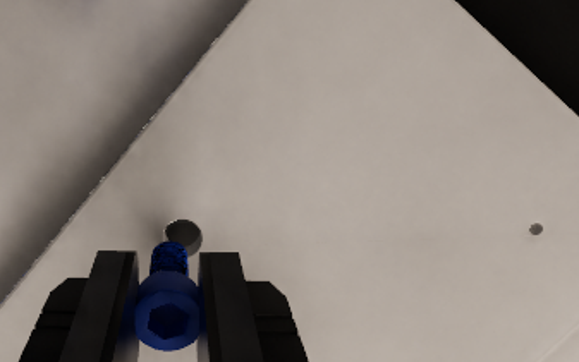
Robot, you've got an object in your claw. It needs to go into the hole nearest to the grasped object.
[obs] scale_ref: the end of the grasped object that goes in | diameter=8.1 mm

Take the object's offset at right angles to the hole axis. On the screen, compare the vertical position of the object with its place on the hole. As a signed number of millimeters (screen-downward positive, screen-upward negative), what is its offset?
+3 mm
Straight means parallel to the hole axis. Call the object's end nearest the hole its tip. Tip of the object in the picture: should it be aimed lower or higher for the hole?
lower
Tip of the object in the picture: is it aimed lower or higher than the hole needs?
higher
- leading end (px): (169, 256)
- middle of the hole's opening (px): (182, 238)
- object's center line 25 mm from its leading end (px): (167, 313)
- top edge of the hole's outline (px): (182, 219)
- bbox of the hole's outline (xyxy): [163, 219, 201, 257]
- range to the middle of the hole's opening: 12.3 cm
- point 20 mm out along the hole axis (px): (182, 255)
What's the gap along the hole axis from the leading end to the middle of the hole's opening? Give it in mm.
Unclear when looking along the axis: probably 0 to 12 mm. A side view would settle it.
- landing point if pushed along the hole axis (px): (170, 252)
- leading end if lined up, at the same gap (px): (182, 242)
